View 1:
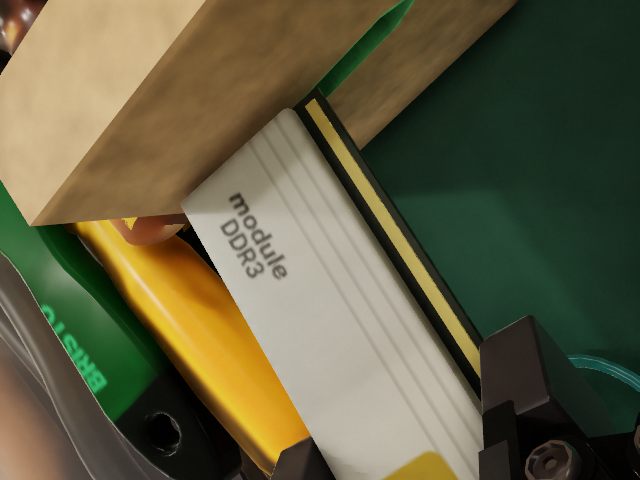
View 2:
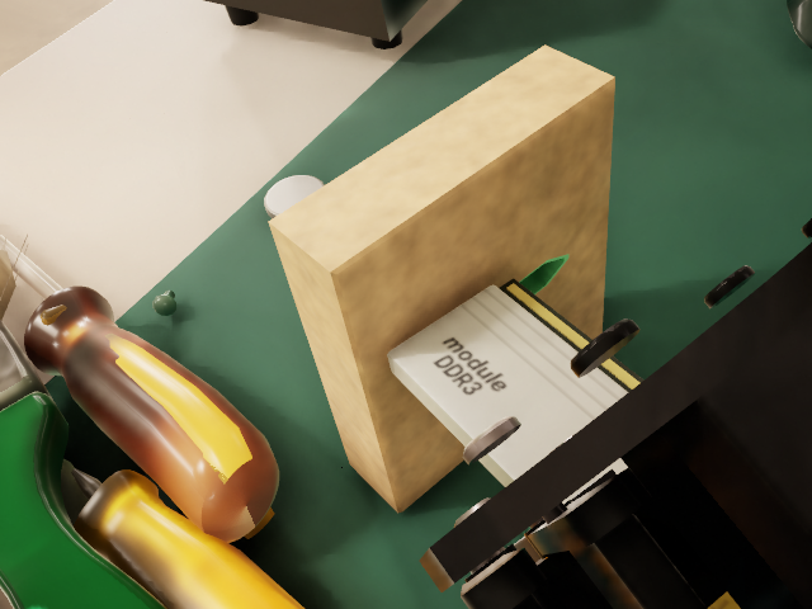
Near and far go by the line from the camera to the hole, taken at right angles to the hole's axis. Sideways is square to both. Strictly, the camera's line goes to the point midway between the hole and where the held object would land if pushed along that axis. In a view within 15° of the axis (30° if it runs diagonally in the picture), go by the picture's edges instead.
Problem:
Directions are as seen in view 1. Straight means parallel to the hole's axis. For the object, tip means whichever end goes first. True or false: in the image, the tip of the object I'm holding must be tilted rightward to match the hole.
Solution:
False
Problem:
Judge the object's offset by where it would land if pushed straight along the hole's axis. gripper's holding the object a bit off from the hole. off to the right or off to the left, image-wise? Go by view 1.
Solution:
to the left
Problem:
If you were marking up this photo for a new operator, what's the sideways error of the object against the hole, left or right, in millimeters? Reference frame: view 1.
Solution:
Left, 20.5 mm
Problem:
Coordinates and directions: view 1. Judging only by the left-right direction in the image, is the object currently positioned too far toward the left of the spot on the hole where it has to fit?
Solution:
Yes
